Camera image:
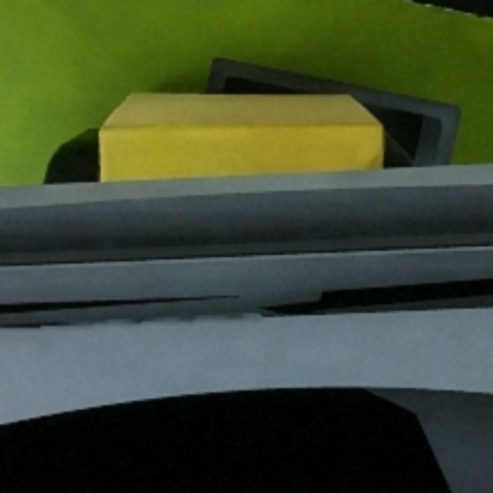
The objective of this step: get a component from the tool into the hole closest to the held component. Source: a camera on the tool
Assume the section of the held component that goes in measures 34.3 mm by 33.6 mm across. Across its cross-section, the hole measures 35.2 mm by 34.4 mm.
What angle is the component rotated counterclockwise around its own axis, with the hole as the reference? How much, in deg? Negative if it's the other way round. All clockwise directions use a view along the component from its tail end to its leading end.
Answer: 11
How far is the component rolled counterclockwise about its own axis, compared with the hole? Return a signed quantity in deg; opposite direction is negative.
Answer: 11
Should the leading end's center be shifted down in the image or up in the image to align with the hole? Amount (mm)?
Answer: Down, 1.3 mm
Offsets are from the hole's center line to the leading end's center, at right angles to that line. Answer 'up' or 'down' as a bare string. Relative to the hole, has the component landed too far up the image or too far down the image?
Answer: up
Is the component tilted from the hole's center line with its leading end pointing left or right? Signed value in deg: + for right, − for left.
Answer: -1
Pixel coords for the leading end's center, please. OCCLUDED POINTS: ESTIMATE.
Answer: (242, 201)
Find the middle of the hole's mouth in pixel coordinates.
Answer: (313, 203)
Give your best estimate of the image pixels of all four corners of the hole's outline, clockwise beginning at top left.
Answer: (226, 73), (448, 120), (397, 327), (182, 284)
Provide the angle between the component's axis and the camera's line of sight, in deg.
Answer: 13°
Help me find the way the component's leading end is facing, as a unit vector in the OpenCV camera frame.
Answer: [-0.01, -0.16, 0.99]
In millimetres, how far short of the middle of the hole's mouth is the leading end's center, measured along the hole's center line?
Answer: Hard to tell from nearly end-on: roughly 0 to 16 mm. A side view would help.
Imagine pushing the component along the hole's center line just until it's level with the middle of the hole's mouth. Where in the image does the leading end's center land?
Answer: (242, 195)
